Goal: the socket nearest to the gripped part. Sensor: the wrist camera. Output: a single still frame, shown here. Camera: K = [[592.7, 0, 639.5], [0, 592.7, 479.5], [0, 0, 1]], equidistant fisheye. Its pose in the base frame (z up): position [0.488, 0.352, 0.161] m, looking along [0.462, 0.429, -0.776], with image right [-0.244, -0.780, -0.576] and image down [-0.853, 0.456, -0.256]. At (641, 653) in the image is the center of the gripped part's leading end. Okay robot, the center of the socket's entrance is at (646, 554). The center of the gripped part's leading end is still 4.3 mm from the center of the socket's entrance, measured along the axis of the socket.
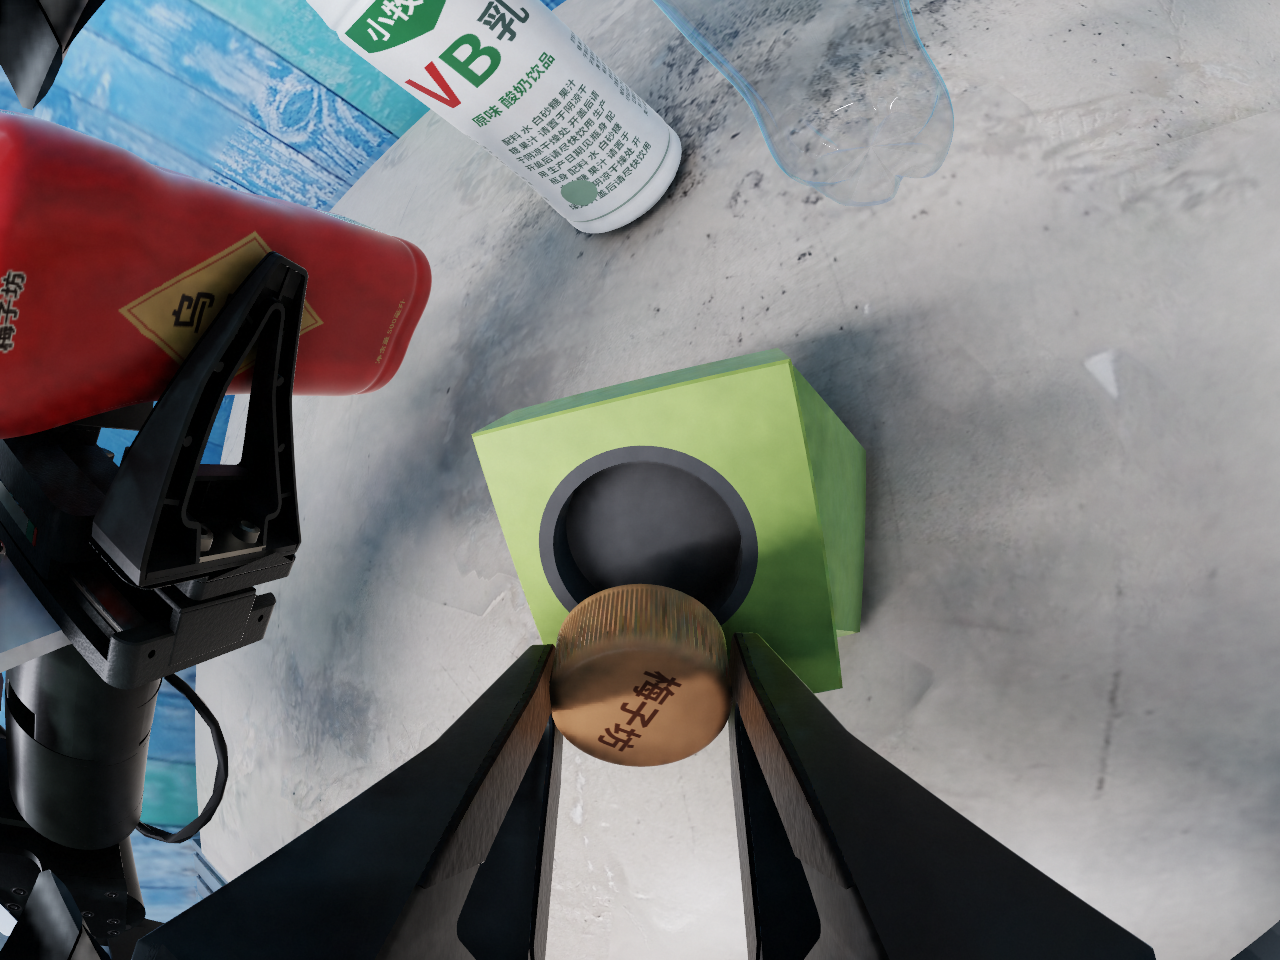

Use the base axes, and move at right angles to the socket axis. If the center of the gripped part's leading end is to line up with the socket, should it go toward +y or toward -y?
-y
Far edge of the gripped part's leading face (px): (623, 710)

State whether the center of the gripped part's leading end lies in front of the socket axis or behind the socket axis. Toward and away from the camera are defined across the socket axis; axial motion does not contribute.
Behind

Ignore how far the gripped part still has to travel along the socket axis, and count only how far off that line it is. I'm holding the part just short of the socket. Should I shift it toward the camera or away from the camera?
I should shift it toward the camera.
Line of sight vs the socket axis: 25.3°

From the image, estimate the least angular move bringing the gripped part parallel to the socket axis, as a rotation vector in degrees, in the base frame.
[-3, 9, 0]

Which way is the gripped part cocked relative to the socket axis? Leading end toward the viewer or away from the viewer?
Toward

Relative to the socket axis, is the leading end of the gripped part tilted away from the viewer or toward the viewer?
Toward
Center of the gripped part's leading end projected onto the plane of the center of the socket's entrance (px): (644, 640)

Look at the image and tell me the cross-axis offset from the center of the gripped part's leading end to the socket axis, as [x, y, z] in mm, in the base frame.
[11.8, -10.0, 8.2]
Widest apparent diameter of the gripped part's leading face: 169 px
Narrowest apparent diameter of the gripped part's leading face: 128 px
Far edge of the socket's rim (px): (625, 632)

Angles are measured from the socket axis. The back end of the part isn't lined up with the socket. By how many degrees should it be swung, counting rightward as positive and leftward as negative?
-8.1°
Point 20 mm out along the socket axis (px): (627, 611)

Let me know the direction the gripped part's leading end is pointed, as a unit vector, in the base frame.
[0.76, 0.20, -0.62]
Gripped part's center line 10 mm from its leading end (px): (640, 691)
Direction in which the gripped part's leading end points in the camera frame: [0.02, -0.39, 0.92]
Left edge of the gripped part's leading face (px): (557, 637)
